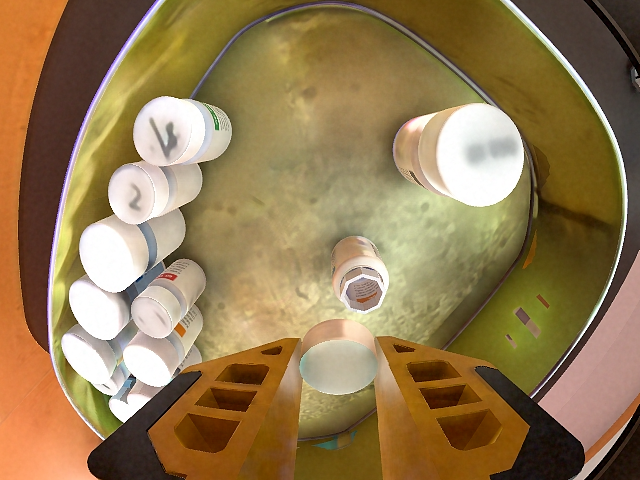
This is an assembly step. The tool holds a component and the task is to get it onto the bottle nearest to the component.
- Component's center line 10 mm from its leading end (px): [338, 368]
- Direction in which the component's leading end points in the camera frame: [0.04, -0.34, 0.94]
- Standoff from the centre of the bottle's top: 29.5 mm
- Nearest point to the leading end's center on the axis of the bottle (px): [374, 337]
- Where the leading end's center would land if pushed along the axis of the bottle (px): [335, 303]
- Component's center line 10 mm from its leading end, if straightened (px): [339, 367]
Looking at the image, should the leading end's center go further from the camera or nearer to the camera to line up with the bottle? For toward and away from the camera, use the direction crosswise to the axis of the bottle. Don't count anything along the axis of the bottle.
Nearer
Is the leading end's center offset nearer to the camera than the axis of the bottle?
No
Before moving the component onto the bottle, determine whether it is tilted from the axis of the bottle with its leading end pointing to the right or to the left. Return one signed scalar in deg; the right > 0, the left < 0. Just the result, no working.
+2
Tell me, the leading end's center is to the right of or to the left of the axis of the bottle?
Left
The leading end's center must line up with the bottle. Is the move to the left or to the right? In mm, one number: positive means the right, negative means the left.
+11.9
